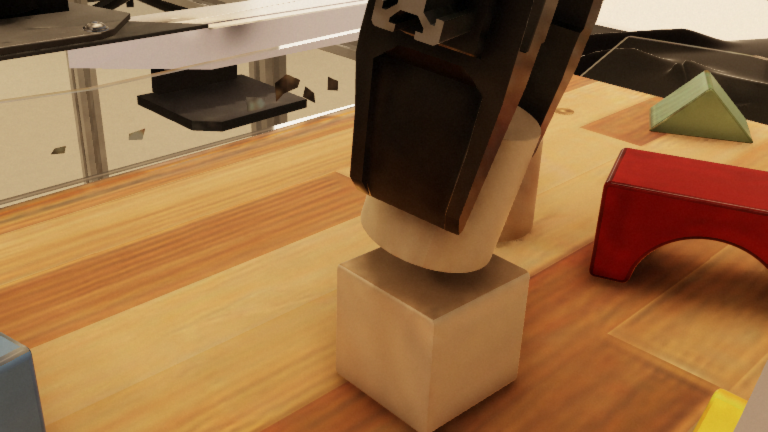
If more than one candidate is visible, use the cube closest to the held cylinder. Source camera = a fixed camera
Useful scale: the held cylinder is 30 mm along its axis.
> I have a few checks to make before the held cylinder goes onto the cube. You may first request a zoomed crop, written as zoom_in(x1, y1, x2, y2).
zoom_in(290, 72, 650, 432)
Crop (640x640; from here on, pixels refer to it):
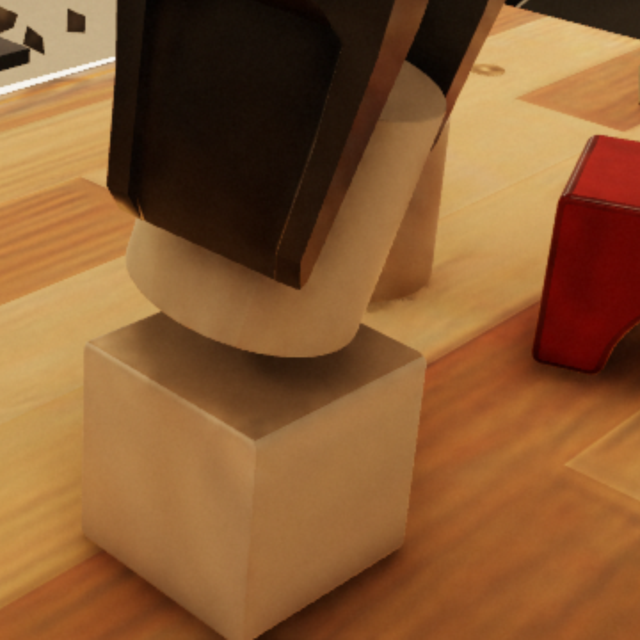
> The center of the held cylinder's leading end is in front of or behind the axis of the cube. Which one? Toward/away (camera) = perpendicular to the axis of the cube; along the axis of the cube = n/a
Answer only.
Behind
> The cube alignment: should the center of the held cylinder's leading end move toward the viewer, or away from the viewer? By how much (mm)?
Toward, 2 mm
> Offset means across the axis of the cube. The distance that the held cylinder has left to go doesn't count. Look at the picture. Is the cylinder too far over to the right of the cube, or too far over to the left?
left
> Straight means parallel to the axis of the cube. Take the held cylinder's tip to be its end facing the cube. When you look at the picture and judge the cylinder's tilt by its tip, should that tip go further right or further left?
The tip should go further right.
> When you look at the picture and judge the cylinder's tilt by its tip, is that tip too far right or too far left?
The tip is too far left.
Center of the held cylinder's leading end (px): [241, 289]
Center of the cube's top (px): [255, 345]
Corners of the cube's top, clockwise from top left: [79, 338], [254, 267], [431, 353], [255, 442]
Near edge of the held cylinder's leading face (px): [237, 349]
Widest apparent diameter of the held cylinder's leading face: 244 px
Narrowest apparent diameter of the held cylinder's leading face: 108 px
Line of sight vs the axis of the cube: 61°
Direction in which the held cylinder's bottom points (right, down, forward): [-0.28, 0.85, 0.44]
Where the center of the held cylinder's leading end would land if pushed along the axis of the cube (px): [238, 337]
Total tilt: 14°
